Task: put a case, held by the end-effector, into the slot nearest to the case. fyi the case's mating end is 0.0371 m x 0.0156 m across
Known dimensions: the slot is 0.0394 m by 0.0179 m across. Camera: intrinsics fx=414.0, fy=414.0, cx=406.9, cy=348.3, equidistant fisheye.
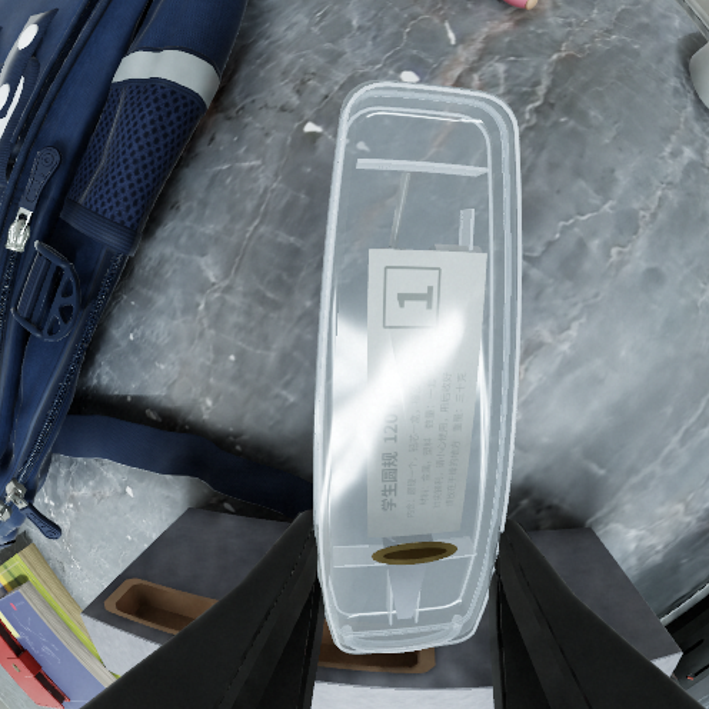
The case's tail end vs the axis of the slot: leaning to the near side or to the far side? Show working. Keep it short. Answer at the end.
Leading end at [402, 648]
50 mm back along its center line: [408, 534]
If it were straight, that would be at [408, 516]
The difference has a component of 16.3 px to the near side
At about 2.07 px/mm, that's 16.3 / 2.07 = 7.9 mm
Its tail end leans asin(7.9 / 50) = 9° that way, so its leading end points to the far side
Answer: Near side
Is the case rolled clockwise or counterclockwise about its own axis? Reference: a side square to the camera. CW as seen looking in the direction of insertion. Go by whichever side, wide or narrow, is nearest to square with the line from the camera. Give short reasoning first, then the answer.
Across its leading end, its midline runs from [369, 651] to [434, 644]
Square to the camera, that would run from [369, 646] to [435, 649]
So it's rolled about 11° counterclockwise
Answer: Counterclockwise
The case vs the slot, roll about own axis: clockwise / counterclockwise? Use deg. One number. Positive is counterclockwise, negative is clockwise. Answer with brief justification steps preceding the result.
Across its leading end, its midline runs from [369, 651] to [434, 644]
Matched to the slot, that would run from [369, 646] to [435, 649]
So it's rolled about 11° counterclockwise
Answer: 11
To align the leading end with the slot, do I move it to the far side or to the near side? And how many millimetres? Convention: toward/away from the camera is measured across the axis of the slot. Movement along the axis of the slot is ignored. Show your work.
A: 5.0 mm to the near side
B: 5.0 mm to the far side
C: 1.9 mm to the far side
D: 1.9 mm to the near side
Leading end at [402, 648], slot at [356, 644]
Gap along the axis ≈ 0.5 mm
Pushed straight in, it lands at [402, 649]
Its miss has a component of 4.2 px to the near side
Scale that way ≈ 2.21 px/mm
Offset = 4.2 / 2.21 = 1.9 mm
Answer: C
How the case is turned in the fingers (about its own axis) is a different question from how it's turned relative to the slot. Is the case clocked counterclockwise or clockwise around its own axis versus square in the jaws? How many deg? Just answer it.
11° counterclockwise
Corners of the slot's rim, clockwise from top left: [300, 619], [419, 629], [420, 668], [287, 656]
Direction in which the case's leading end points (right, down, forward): [-0.04, 0.96, 0.27]
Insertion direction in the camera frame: [-0.04, 0.99, 0.11]
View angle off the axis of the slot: 42°
